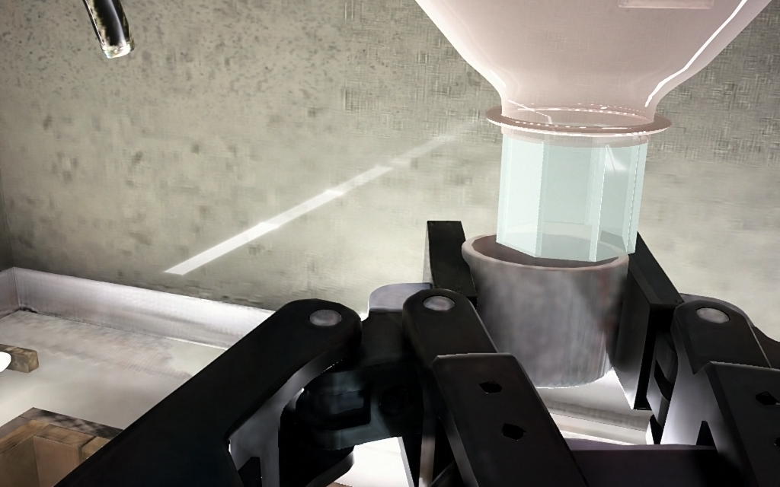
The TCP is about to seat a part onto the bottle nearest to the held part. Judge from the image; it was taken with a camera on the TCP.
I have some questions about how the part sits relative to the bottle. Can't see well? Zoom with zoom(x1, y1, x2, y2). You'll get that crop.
zoom(380, 120, 700, 440)
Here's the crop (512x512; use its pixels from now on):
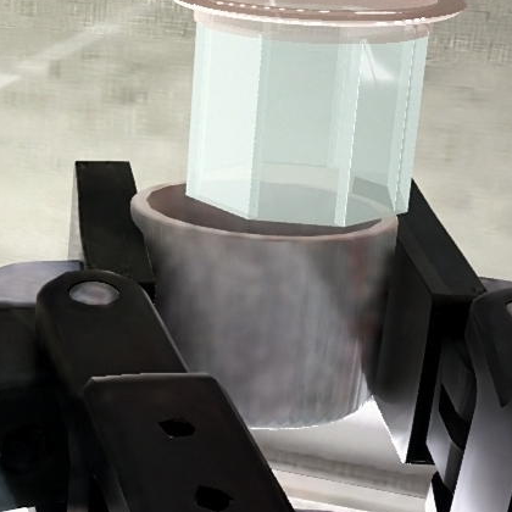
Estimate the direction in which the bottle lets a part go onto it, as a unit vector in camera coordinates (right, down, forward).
[0.02, -0.95, -0.30]
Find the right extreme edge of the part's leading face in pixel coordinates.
(399, 216)
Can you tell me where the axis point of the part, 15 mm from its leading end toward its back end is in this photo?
(252, 320)
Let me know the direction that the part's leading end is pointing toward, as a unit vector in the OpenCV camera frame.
[0.04, -0.97, -0.24]
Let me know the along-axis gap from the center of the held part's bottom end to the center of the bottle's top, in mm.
2.8
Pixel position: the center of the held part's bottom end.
(262, 204)
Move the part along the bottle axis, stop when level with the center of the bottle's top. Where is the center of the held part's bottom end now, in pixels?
(264, 182)
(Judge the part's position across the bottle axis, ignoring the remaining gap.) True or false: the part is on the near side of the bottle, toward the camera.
False
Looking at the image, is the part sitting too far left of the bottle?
Yes
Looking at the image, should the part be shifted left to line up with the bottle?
No
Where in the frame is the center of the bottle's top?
(293, 190)
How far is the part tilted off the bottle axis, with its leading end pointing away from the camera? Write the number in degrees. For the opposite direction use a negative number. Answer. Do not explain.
4
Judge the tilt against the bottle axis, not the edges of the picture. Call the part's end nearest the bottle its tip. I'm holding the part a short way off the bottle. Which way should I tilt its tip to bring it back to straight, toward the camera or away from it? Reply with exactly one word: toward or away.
toward
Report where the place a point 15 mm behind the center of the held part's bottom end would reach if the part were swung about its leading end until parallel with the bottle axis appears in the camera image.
(253, 317)
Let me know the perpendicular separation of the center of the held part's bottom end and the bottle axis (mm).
4.2
